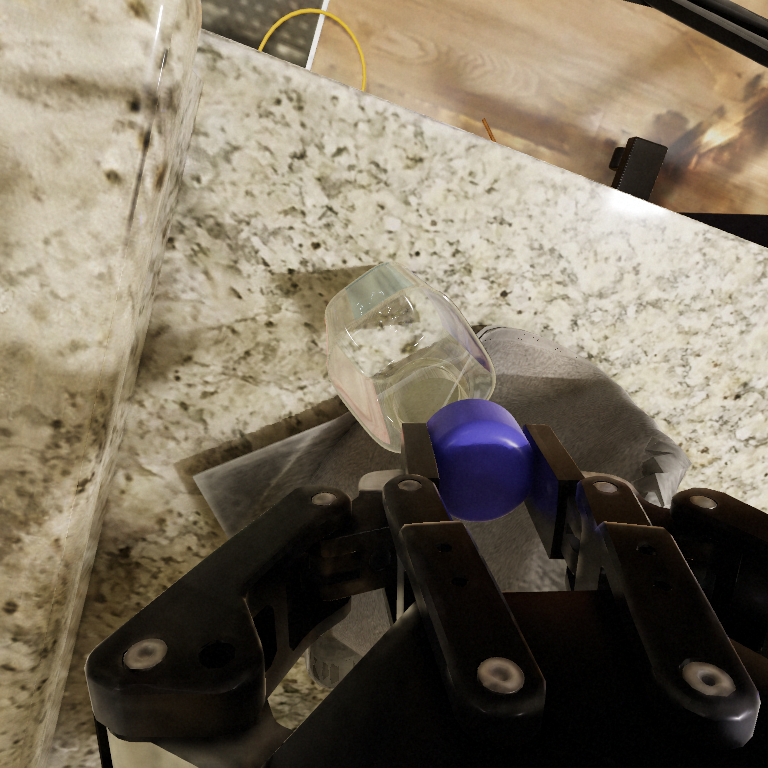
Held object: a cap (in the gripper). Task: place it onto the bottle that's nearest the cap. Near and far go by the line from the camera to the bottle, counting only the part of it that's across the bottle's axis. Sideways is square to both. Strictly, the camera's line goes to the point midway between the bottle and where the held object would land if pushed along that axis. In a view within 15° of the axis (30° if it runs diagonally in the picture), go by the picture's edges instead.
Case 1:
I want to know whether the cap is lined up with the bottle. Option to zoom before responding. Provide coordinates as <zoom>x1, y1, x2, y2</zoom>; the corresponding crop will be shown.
<zoom>350, 340, 570, 560</zoom>
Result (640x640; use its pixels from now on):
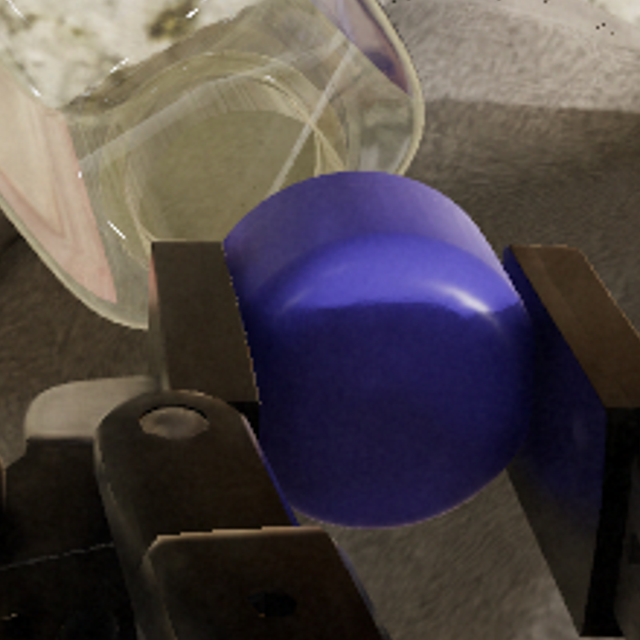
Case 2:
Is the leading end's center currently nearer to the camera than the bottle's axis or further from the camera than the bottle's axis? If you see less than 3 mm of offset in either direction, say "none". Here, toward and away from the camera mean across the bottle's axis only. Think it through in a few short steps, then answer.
Leading end at (349, 311), bottle at (245, 212)
Gap along the axis ≈ 26.9 mm
Pushed straight on, it lands at (294, 220)
Its miss has a component of 30.3 px further from the camera
Scale that way ≈ 7.81 px/mm
Offset = 30.3 / 7.81 = 3.9 mm
Answer: further
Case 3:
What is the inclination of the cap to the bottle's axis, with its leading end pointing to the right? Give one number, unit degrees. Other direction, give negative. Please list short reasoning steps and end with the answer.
Leading end at (349, 311)
20 mm back along its center line: (387, 403)
If it were straight, that would be at (401, 398)
The difference has a component of 15.1 px to the left
At about 10.91 px/mm, that's 15.1 / 10.91 = 1.4 mm
Its rear end leans asin(1.4 / 20) = 4° that way, so its leading end points to the right
Answer: 4
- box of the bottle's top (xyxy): [138, 109, 353, 312]
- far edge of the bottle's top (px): (294, 299)
